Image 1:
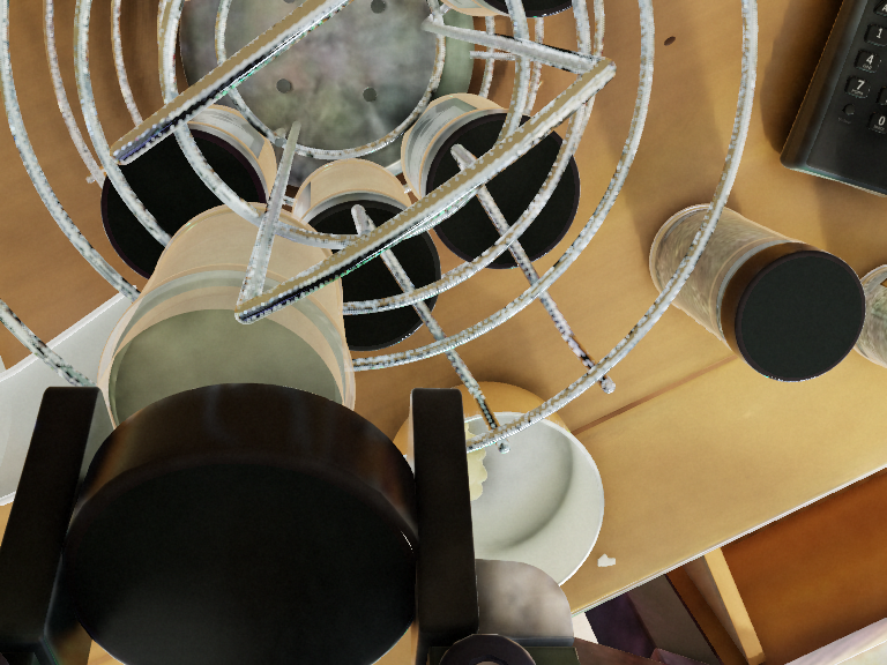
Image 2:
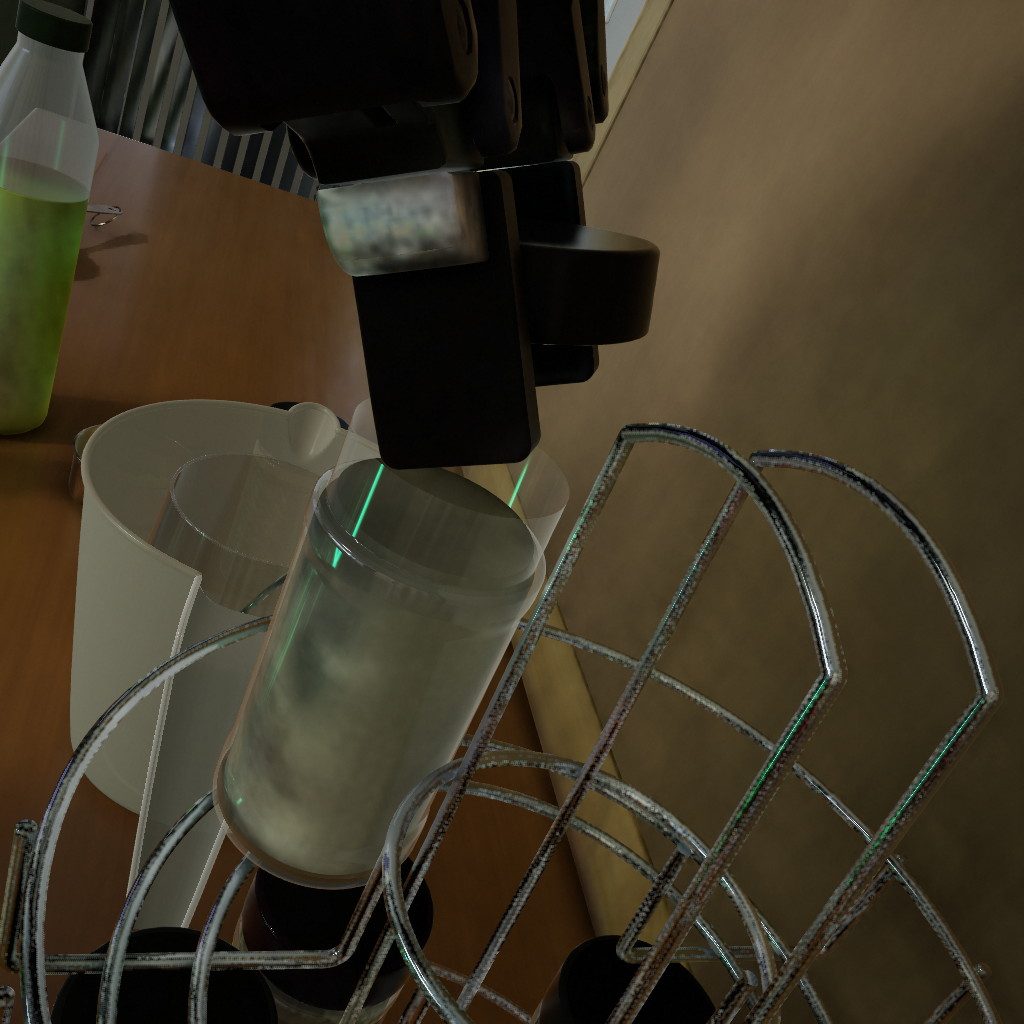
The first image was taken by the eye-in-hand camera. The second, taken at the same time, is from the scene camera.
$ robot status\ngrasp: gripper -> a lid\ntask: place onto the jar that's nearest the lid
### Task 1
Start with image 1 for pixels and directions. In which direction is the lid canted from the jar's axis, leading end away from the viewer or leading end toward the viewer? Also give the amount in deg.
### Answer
Toward, 17°

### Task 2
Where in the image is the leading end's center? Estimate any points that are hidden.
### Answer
(255, 515)

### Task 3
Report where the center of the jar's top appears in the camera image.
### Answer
(226, 400)

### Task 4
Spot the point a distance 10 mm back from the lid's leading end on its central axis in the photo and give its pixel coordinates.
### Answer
(247, 571)

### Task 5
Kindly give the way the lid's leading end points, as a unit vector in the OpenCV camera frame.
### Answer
[-0.06, -0.55, 0.83]

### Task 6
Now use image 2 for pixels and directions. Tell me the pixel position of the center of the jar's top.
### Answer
(437, 513)

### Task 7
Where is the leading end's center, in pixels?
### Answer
(504, 313)

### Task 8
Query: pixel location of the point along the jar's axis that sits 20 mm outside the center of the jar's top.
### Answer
(477, 416)

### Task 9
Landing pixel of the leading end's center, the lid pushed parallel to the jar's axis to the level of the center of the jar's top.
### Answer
(419, 525)

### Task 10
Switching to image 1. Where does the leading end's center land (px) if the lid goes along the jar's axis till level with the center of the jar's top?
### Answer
(267, 406)

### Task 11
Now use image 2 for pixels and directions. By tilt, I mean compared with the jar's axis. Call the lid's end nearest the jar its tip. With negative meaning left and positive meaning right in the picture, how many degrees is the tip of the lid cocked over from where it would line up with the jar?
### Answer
16°

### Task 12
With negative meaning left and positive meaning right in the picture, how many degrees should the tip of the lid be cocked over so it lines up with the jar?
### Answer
-16°
